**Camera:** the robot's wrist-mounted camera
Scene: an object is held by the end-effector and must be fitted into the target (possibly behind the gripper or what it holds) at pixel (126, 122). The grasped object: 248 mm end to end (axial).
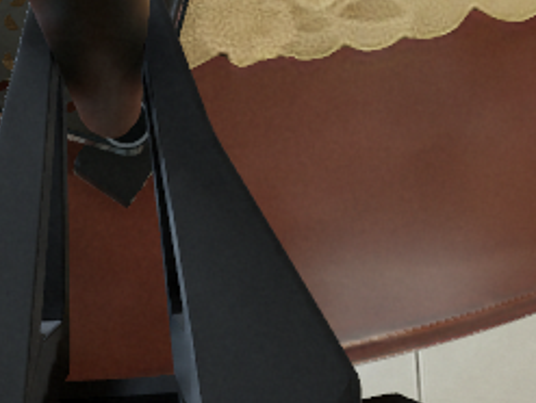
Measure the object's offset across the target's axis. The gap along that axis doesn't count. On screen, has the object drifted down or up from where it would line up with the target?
Down

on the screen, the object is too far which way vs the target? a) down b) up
a

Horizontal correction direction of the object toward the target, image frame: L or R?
R
